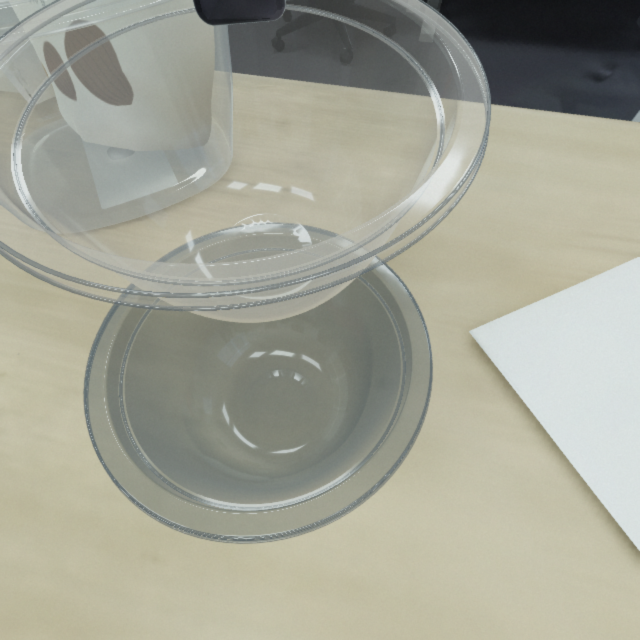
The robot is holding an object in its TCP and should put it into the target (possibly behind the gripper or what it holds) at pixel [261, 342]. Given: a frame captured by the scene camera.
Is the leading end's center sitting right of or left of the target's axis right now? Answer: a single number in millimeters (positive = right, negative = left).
+7.5

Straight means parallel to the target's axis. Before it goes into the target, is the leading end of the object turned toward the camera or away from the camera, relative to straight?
away

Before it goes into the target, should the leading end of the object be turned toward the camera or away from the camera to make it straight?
toward

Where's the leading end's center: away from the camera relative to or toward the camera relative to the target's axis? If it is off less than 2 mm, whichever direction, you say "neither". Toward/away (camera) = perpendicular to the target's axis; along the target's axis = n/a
away

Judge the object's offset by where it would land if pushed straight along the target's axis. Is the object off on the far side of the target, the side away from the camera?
Yes

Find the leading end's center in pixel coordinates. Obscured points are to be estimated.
(265, 250)

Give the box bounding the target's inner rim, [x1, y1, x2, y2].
[106, 233, 411, 510]

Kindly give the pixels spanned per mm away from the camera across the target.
3.1

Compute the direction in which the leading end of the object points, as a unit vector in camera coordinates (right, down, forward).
[0.00, 0.44, 0.90]

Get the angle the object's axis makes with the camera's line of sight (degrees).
38°

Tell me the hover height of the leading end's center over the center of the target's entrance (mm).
4.2 mm

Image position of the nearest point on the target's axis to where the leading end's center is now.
(259, 334)

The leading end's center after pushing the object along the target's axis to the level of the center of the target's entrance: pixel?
(267, 259)

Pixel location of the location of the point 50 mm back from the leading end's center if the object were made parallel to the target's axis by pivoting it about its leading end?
(231, 79)
